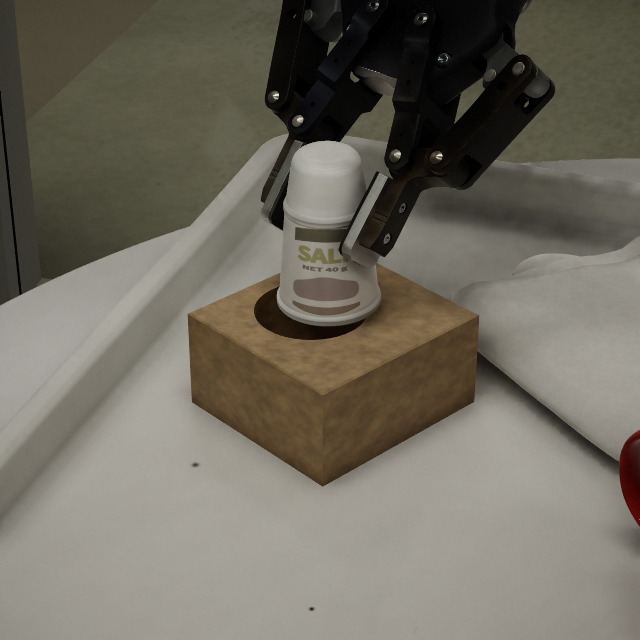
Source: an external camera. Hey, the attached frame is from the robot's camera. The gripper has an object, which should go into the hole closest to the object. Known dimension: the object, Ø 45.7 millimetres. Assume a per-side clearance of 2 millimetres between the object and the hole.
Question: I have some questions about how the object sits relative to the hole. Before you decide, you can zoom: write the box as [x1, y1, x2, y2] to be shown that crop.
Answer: [180, 110, 490, 420]
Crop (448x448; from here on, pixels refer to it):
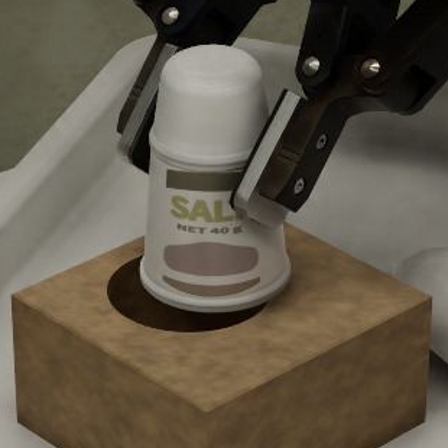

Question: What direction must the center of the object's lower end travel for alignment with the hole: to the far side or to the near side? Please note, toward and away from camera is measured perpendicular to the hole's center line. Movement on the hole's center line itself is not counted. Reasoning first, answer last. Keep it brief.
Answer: Bottom at (215, 273), hole at (189, 288)
Gap along the axis ≈ 1.5 mm
Pushed straight in, it lands at (215, 277)
Its miss has a component of 11.3 px to the far side
Scale that way ≈ 1.68 px/mm
Offset = 11.3 / 1.68 = 6.7 mm
Answer: near side

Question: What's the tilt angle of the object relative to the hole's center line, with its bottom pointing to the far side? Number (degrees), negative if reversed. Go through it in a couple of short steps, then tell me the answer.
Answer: Bottom at (215, 273)
50 mm back along its center line: (212, 127)
If it were straight, that would be at (215, 125)
The difference has a component of 1.6 px to the near side
At about 1.55 px/mm, that's 1.6 / 1.55 = 1.0 mm
Its rear end leans asin(1.0 / 50) = 1° that way, so its bottom points to the far side
Answer: 1

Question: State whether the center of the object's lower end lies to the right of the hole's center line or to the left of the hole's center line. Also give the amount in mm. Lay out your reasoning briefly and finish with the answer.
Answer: Bottom at (215, 273), hole at (189, 288)
Gap along the axis ≈ 1.5 mm
Pushed straight in, it lands at (215, 277)
Its miss has a component of 26.0 px right
Scale that way ≈ 3.31 px/mm
Offset = 26.0 / 3.31 = 7.9 mm
Answer: right, 7.9 mm

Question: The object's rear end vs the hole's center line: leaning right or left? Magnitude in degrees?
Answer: left, 1°

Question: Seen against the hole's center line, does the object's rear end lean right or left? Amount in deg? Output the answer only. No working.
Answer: left, 1°

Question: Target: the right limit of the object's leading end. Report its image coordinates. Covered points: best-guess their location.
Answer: (290, 272)

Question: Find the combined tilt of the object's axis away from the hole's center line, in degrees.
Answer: 2°
